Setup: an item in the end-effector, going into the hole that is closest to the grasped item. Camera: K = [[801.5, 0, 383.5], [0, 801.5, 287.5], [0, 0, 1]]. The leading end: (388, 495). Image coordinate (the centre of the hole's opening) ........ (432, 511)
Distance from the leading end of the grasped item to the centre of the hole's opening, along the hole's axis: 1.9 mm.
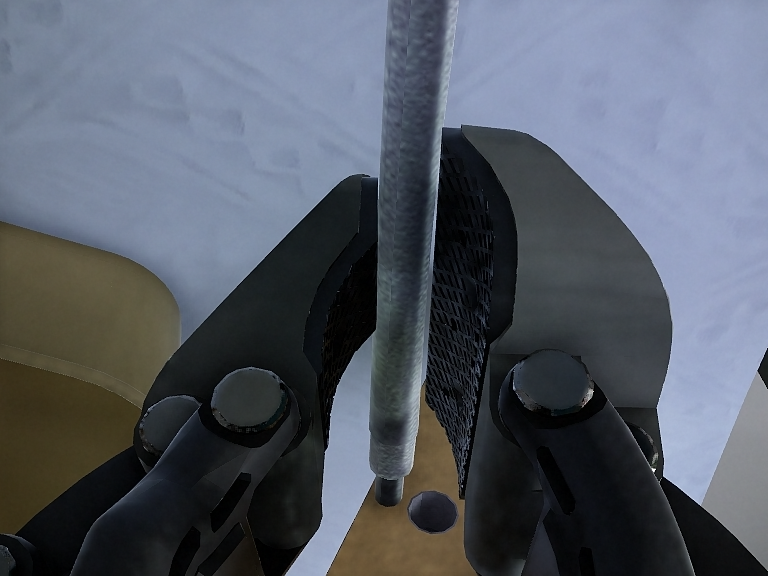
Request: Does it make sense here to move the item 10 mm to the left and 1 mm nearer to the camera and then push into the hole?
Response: Not yet. That move goes the wrong way. Swing the item's back end 3° nearer to the camera, pivoting on its leading end. Shift the item 10 mm to the right and 1 mm nearer to the camera. Then slide it straight in.

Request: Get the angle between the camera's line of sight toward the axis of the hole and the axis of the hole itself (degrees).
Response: 36°

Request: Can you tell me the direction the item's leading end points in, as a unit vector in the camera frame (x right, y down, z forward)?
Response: [-0.05, 0.81, 0.59]

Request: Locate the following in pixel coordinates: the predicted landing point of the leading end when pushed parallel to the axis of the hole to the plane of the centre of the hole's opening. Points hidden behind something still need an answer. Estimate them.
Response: (387, 501)

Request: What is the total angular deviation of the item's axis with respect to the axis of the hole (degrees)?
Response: 3°
